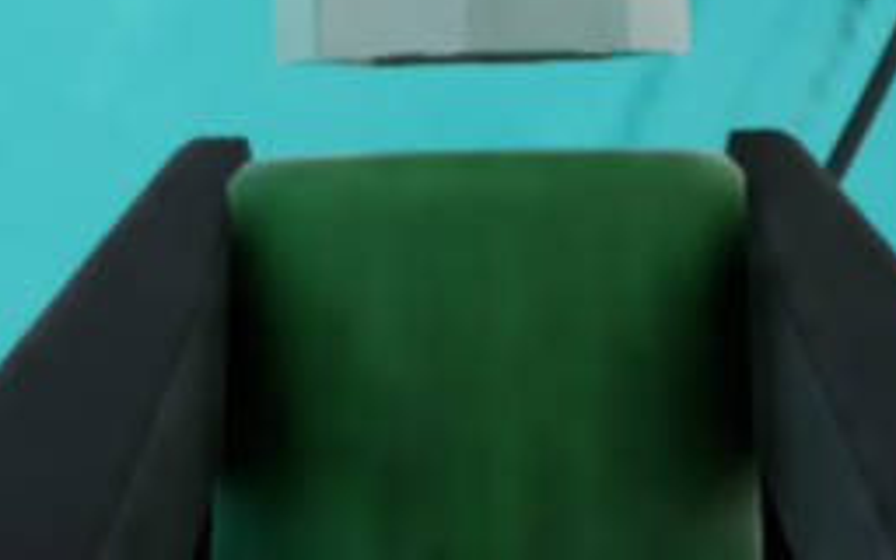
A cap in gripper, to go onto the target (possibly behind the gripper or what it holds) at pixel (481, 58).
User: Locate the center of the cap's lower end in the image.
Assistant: (486, 154)

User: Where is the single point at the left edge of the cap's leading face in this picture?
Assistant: (225, 159)

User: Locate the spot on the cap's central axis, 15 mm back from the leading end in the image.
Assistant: (488, 527)

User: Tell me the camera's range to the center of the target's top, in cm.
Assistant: 10.8 cm

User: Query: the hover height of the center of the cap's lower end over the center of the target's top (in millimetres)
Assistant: 4.0 mm

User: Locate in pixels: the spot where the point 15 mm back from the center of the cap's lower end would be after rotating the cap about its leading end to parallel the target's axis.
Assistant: (491, 525)

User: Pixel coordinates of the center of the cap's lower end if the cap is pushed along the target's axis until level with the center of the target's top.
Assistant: (485, 59)

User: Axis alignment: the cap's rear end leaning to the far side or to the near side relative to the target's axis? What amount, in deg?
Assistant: Near side, 1.6°

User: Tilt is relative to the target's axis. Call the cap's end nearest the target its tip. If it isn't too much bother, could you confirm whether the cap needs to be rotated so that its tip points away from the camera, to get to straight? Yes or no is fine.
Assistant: No

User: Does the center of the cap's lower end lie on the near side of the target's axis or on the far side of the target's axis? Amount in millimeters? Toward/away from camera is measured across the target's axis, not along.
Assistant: Can't tell exactly from this view: probably between 12.0 mm to the near side and 7.0 mm to the far side. A closer look or another angle would help.

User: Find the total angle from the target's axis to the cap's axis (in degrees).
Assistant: 1.7°
